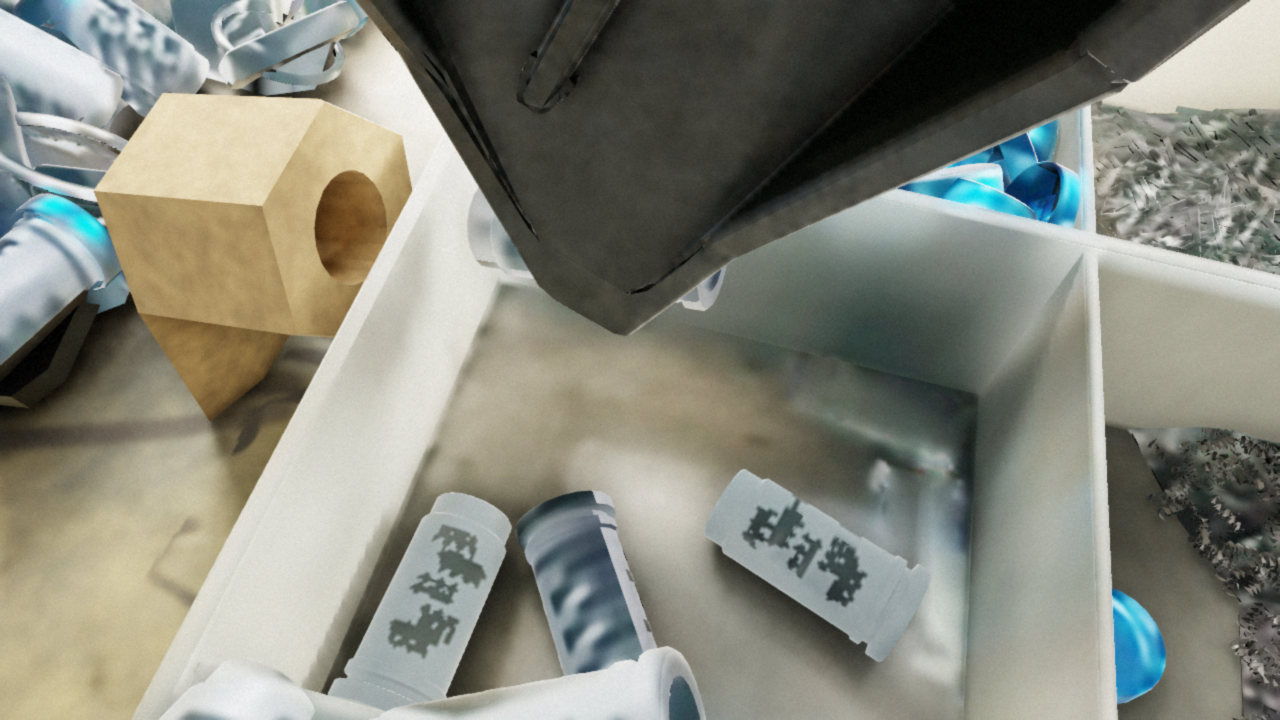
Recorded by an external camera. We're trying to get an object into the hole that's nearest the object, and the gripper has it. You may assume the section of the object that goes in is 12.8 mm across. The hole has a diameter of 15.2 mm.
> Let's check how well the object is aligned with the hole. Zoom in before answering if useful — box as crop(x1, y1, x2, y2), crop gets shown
crop(270, 0, 600, 330)
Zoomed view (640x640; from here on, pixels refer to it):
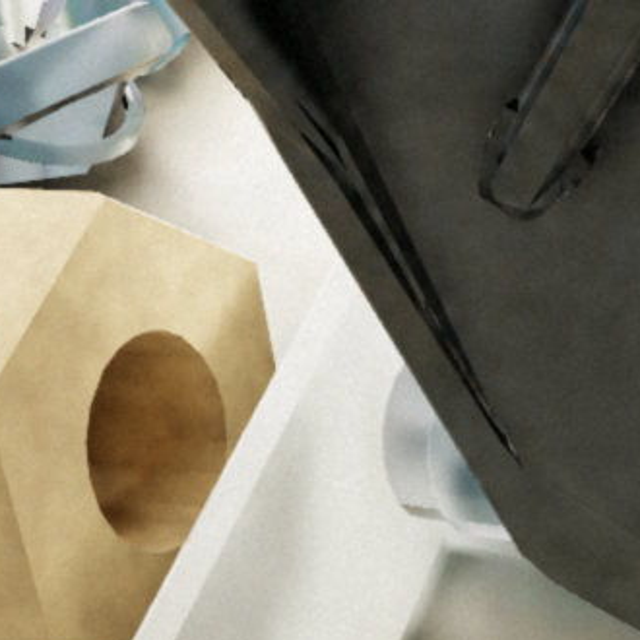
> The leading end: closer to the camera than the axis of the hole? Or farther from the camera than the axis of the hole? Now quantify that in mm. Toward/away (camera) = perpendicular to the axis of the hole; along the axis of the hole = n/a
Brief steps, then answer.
Leading end at (424, 429), hole at (160, 442)
Gap along the axis ≈ 19.9 mm
Pushed straight in, it lands at (173, 408)
Its miss has a component of 10.8 px farther from the camera
Scale that way ≈ 9.2 px/mm
Offset = 10.8 / 9.2 = 1.2 mm
Answer: 1.2 mm farther
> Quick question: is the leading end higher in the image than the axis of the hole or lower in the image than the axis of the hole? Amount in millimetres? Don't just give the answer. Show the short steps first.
Leading end at (424, 429), hole at (160, 442)
Gap along the axis ≈ 19.9 mm
Pushed straight in, it lands at (173, 408)
Its miss has a component of 35.9 px up in the image
Scale that way ≈ 14.55 px/mm
Offset = 35.9 / 14.55 = 2.5 mm
Answer: 2.5 mm higher
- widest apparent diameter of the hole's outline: 223 px
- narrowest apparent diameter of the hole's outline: 140 px
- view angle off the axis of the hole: 52°
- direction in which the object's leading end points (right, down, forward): [-0.94, -0.16, 0.32]
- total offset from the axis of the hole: 2.7 mm
